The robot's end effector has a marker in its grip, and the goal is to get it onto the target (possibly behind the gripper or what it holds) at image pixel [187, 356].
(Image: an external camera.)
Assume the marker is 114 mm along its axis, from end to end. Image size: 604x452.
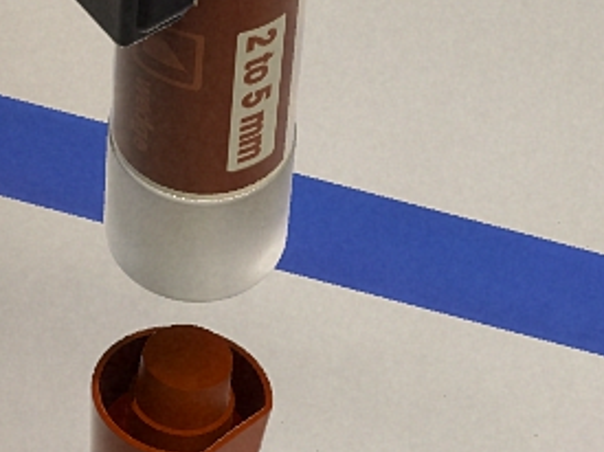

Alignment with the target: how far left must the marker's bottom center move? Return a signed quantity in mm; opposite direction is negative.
-1
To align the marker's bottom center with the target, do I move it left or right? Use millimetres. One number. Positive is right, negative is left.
1
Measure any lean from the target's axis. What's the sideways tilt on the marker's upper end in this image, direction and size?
Left, 3°
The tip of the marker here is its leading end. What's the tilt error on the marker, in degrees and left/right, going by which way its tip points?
3° right
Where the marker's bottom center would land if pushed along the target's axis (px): [173, 370]
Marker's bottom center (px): [195, 229]
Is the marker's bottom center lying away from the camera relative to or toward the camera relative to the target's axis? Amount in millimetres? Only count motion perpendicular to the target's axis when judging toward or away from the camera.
Toward, 2 mm
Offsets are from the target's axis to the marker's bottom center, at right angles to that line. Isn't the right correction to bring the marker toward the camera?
No
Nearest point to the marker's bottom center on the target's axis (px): [210, 215]
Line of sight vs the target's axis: 44°
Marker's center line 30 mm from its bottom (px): [208, 36]
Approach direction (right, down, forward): [-0.14, 0.65, 0.74]
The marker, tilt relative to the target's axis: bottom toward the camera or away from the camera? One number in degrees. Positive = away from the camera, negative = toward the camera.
9
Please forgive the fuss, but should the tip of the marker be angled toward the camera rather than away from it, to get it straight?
Yes
